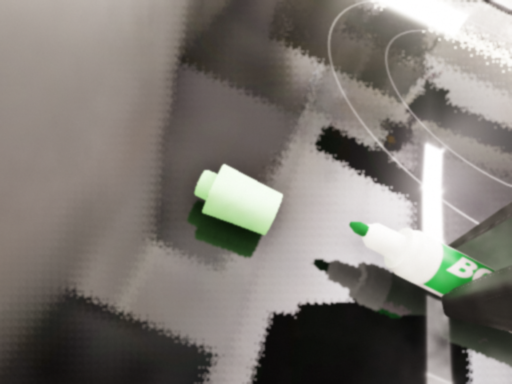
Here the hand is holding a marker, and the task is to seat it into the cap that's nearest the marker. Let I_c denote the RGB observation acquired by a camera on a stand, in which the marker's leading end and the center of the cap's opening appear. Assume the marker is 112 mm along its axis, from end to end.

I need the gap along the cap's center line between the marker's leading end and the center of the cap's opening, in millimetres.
25.5

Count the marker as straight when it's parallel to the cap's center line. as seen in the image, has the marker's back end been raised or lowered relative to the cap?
it's been lowered.

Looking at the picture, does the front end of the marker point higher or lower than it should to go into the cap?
higher

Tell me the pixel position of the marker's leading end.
(350, 223)

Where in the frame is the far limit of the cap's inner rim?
(272, 213)

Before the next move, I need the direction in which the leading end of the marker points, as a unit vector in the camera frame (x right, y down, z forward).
[-0.89, -0.45, -0.07]

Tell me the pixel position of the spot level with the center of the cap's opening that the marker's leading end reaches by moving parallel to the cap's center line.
(283, 193)

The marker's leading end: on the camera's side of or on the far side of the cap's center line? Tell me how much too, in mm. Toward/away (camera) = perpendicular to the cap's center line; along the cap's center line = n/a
Unclear from this view: somewhere between 7.0 mm to the camera's side and 8.0 mm to the far side. I'd look again from closer, or from another side.

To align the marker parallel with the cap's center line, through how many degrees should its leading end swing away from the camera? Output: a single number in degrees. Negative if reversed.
2.5

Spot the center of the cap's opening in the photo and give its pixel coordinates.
(273, 214)

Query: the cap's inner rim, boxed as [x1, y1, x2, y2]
[265, 196, 281, 233]
